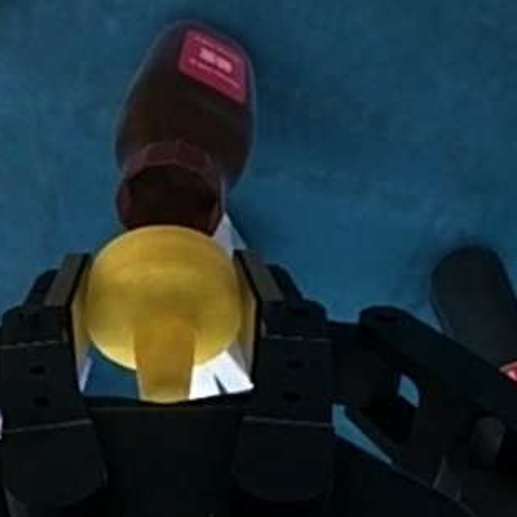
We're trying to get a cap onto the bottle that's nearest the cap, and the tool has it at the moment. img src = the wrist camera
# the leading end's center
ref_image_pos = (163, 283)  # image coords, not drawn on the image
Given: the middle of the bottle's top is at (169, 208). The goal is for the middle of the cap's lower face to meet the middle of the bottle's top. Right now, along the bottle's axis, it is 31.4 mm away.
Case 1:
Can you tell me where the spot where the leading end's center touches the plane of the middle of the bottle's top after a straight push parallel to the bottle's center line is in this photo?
(175, 220)

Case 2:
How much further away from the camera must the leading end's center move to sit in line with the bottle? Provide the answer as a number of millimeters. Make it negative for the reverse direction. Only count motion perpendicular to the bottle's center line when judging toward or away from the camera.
-4.2

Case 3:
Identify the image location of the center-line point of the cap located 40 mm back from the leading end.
(165, 401)

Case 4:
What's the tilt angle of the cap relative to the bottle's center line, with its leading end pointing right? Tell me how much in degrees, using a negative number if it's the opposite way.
-8

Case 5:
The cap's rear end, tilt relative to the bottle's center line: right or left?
Right

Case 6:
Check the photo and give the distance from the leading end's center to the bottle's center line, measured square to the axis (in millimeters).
5.0 mm
